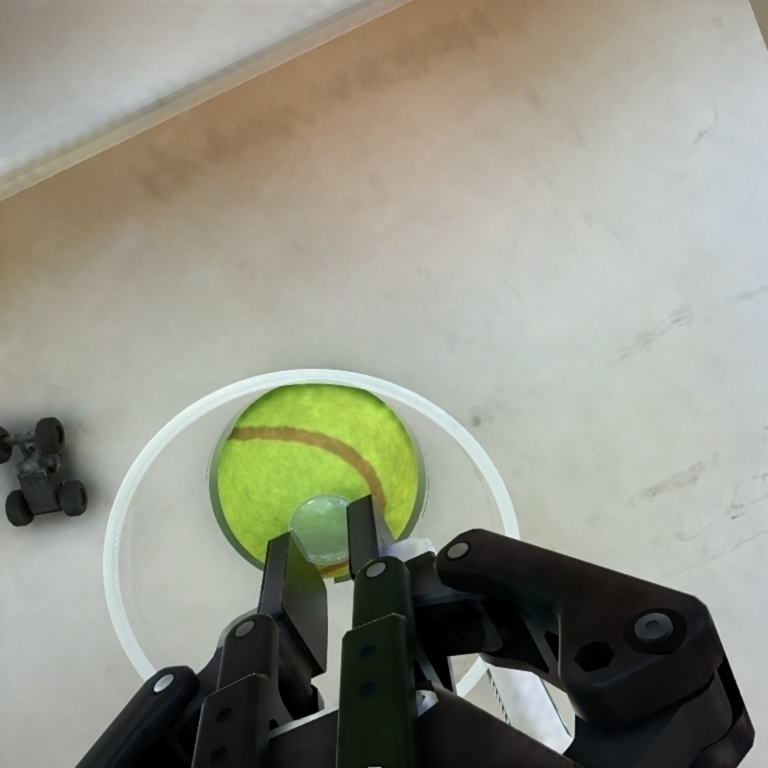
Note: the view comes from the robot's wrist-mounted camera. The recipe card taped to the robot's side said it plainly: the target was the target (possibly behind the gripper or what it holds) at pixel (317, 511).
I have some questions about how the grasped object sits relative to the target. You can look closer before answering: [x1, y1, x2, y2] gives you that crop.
[270, 470, 410, 610]
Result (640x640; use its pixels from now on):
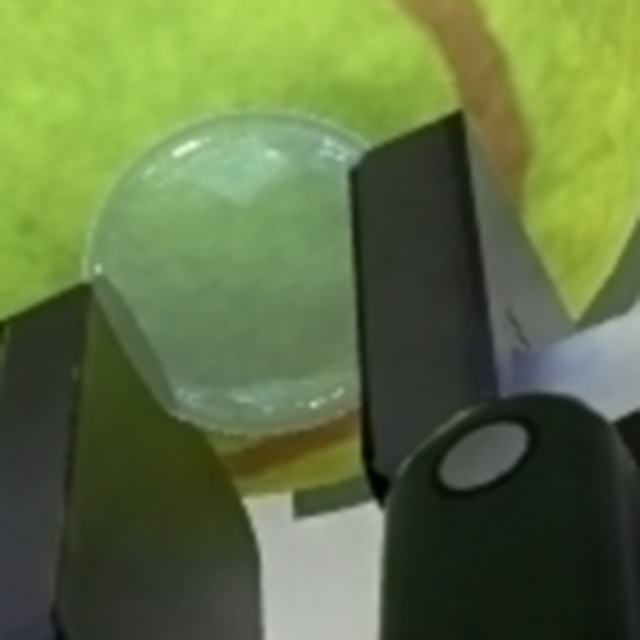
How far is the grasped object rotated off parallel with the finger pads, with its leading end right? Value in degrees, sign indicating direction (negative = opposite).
0
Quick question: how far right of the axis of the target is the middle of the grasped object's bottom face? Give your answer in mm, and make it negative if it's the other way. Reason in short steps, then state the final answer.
Leading end at (260,249), target at (218,190)
Gap along the axis ≈ 5.7 mm
Pushed straight on, it lands at (260,216)
Its miss has a component of 42.2 px right
Scale that way ≈ 16.15 px/mm
Offset = 42.2 / 16.15 = 2.6 mm
Answer: 2.6
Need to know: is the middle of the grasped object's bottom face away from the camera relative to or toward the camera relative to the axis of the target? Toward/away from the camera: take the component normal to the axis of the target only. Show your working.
Leading end at (260,249), target at (218,190)
Gap along the axis ≈ 5.7 mm
Pushed straight on, it lands at (260,216)
Its miss has a component of 25.6 px away from the camera
Scale that way ≈ 15.31 px/mm
Offset = 25.6 / 15.31 = 1.7 mm
Answer: away
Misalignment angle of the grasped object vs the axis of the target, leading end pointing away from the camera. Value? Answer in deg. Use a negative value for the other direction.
-6
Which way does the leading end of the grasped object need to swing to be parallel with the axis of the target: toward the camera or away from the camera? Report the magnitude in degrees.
6° away
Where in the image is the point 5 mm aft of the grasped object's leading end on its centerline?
(259,289)
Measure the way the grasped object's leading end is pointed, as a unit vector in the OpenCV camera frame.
[-0.07, -0.28, 0.96]
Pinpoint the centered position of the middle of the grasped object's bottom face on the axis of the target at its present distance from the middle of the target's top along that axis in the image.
(217,223)
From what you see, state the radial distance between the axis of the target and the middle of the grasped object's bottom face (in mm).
3.1
